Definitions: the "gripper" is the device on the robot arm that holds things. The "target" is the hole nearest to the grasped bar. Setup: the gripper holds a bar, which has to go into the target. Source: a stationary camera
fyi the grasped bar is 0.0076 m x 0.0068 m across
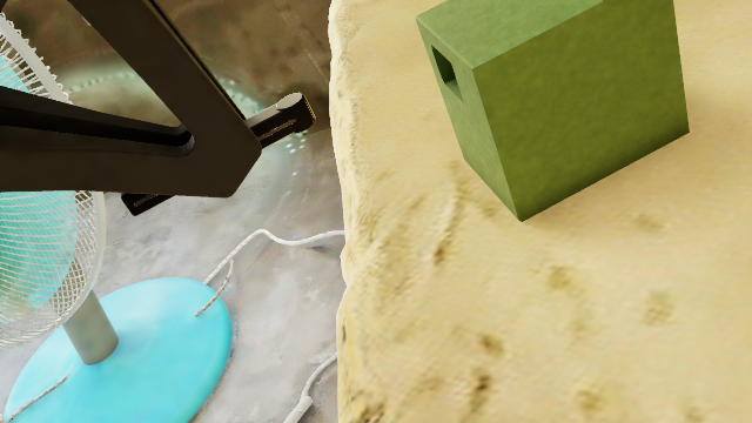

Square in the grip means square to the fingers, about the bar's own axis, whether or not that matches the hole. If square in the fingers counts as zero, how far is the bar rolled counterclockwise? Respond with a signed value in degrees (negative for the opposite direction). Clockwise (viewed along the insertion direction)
0
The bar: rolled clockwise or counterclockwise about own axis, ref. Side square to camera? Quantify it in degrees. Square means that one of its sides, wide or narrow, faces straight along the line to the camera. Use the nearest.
23° clockwise
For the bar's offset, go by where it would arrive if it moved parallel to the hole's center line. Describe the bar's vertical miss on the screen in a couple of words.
Too far up
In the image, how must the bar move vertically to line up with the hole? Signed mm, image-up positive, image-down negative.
-7.9 mm
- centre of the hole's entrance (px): x=446, y=73
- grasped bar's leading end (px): x=309, y=105
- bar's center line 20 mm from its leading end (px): x=231, y=146
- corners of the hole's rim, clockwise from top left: x=429, y=42, x=451, y=62, x=464, y=103, x=443, y=82
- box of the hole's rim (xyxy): [429, 42, 464, 103]
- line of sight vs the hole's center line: 77°
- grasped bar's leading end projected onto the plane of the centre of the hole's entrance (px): x=432, y=41
